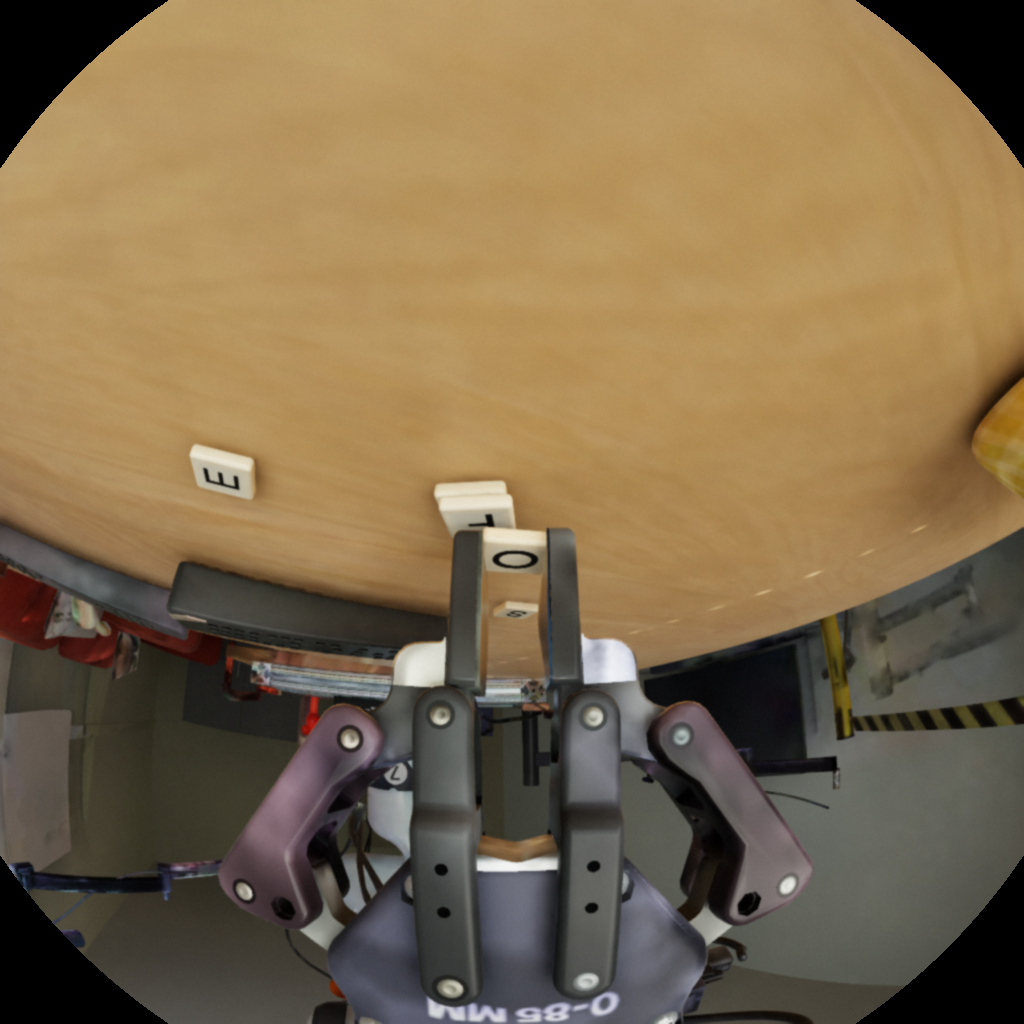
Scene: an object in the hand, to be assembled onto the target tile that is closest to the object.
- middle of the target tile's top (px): (479, 524)
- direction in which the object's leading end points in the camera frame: [0.00, -0.85, 0.52]
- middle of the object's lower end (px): (514, 545)
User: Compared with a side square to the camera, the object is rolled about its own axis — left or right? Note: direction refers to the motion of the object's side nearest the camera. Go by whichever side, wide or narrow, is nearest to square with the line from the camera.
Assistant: right
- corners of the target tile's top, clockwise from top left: (436, 509), (512, 506), (516, 538), (451, 540)
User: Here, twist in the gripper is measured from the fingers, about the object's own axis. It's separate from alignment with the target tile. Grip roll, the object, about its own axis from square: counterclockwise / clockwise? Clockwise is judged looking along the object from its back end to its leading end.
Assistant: clockwise
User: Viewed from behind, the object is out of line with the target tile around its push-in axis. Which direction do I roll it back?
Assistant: Counterclockwise
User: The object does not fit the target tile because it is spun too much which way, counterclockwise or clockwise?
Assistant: clockwise
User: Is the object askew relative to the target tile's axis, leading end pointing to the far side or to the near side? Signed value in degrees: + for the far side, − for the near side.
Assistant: 4
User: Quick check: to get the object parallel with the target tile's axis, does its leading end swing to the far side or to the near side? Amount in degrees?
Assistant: near side, 4°
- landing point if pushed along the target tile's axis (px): (514, 524)
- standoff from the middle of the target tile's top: 6.1 mm
